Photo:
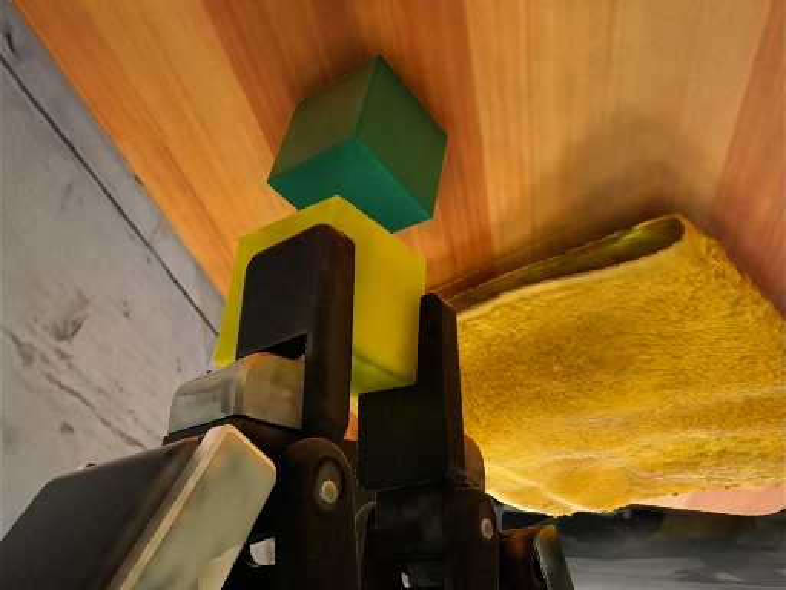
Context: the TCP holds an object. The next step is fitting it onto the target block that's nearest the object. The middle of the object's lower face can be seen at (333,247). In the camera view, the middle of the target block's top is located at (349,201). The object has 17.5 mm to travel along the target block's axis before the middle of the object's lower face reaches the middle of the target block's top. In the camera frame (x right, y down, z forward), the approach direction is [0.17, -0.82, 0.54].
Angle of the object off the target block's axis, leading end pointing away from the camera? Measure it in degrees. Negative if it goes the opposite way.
-5.4
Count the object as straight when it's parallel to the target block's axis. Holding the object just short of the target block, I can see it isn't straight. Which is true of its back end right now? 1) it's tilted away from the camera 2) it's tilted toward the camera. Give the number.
1
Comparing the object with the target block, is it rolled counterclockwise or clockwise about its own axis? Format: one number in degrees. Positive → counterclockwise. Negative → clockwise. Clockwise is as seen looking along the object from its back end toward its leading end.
-1.0
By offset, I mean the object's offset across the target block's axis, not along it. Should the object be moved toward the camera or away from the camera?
away from the camera
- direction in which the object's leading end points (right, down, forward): [0.07, -0.89, 0.45]
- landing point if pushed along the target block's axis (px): (350,188)
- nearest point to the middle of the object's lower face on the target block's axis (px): (332,259)
